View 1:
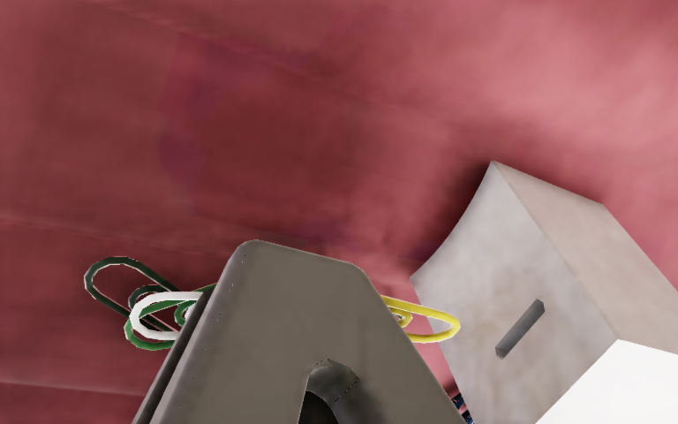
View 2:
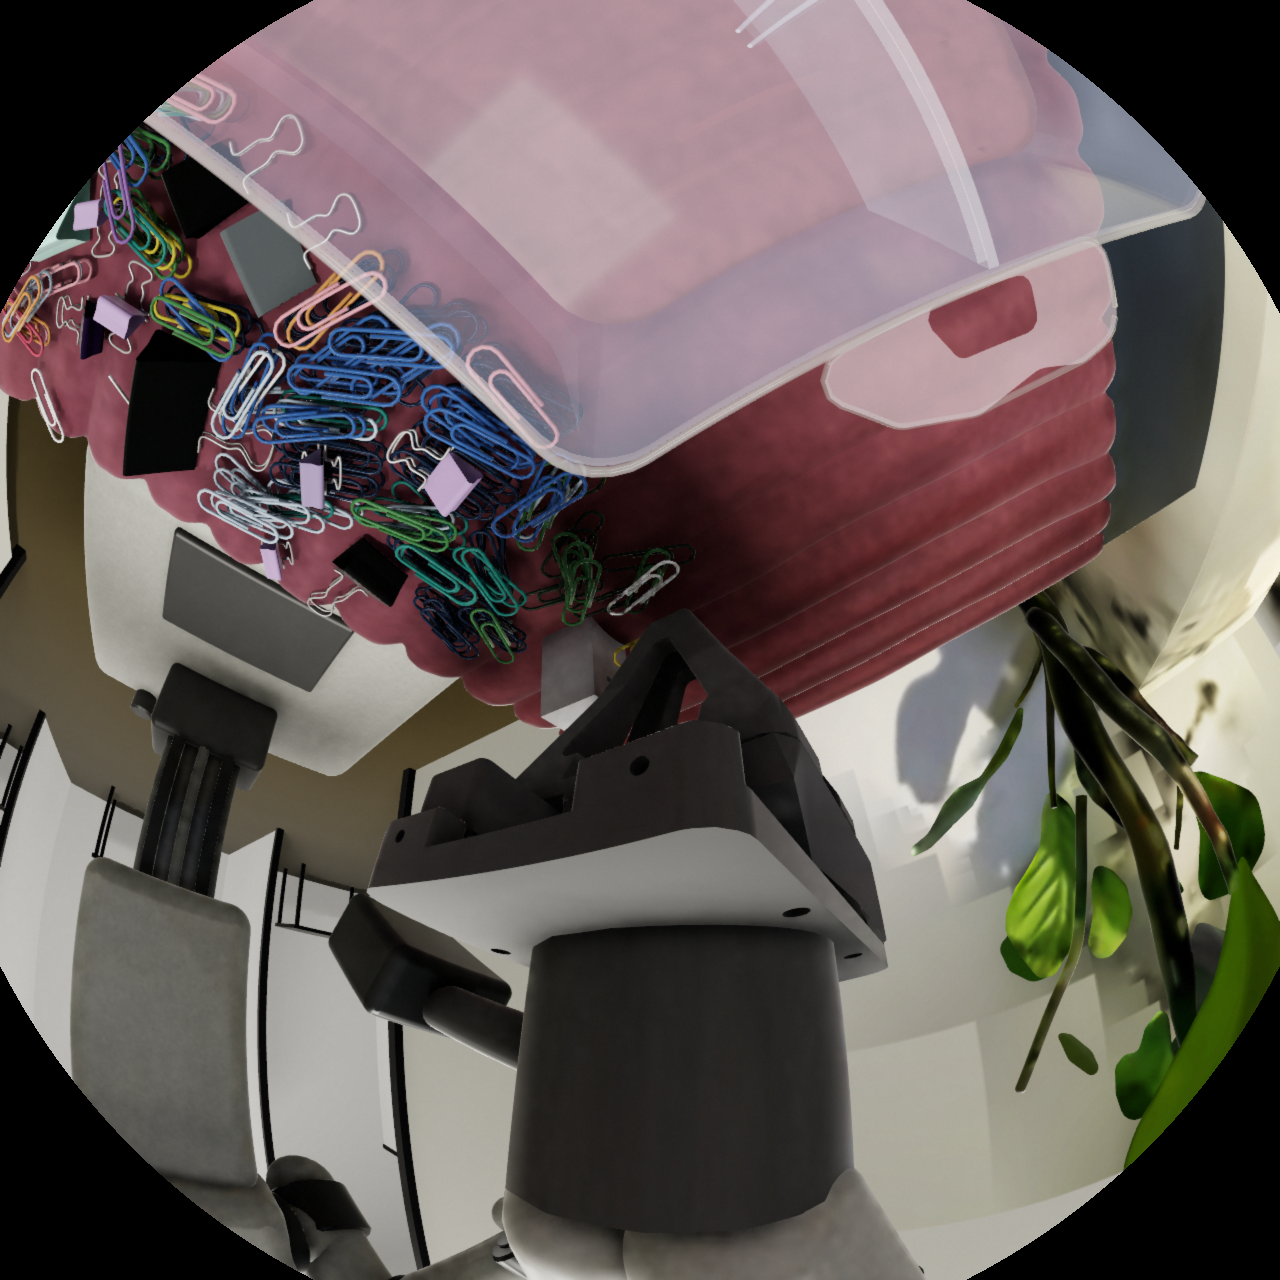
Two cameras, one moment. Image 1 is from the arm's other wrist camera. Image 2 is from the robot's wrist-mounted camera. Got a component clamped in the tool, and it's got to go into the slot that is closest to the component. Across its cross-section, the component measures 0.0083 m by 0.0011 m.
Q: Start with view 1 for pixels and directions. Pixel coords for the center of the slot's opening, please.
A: (519, 329)
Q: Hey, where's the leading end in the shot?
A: (453, 333)
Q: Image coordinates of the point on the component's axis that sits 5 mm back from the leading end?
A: (421, 325)
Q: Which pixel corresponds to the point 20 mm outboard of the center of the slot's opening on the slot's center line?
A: (380, 295)
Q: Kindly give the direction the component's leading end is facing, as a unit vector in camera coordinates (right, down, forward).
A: [0.86, 0.27, 0.43]
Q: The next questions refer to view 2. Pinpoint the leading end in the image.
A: (614, 662)
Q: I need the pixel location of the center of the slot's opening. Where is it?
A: (614, 684)
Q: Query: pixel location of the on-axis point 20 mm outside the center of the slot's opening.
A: (665, 662)
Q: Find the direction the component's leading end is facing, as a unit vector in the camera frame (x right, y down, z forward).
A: [-0.84, 0.41, 0.35]
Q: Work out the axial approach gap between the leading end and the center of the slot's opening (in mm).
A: 4.2
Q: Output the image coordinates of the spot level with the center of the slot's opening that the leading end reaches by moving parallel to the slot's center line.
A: (604, 667)
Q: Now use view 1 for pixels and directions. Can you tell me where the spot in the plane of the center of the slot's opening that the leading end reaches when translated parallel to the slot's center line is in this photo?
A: (479, 339)
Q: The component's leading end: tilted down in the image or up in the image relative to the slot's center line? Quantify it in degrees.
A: 1° down
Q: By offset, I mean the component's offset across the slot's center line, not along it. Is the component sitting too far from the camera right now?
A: Yes
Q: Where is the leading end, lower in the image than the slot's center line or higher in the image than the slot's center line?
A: lower
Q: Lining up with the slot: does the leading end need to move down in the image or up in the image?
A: up
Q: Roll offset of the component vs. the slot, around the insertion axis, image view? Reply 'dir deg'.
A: cw 23
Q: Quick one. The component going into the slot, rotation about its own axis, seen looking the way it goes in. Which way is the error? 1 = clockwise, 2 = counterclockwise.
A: 1
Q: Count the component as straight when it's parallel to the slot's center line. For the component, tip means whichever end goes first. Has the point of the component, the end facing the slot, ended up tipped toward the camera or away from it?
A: Toward the camera
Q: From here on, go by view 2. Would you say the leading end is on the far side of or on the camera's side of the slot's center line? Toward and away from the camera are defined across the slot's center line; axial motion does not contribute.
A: camera's side
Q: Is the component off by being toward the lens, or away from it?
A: Toward the lens, 2.3 mm.
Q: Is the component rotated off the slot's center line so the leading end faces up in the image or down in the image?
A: down
